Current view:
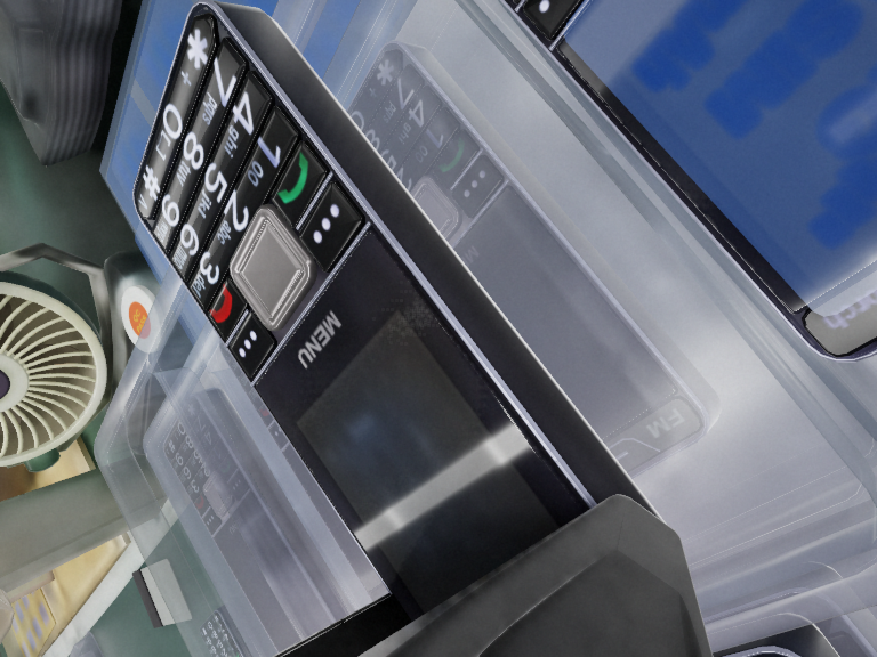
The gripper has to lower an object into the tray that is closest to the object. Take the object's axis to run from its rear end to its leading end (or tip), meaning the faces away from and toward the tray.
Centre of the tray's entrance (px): (454, 308)
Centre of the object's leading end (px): (387, 334)
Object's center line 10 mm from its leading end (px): (349, 351)
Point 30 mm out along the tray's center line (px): (347, 341)
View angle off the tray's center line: 39.0°
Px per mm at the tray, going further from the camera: 3.8
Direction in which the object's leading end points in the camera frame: [0.59, -0.28, 0.76]
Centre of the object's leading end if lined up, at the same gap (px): (397, 326)
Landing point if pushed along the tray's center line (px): (444, 316)
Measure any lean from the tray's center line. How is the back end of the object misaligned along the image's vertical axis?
Tilted down
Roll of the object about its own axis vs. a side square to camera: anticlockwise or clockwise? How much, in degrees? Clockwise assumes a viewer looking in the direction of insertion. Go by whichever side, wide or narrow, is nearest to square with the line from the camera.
17.0° anticlockwise
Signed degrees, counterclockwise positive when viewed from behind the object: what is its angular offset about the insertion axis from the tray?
-2.1
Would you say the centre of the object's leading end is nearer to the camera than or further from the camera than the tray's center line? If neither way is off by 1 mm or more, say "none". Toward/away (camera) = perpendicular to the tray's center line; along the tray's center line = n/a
Further
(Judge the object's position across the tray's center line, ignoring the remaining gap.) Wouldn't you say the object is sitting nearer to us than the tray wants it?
No
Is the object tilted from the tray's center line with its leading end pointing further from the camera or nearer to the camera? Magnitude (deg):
0.7° further
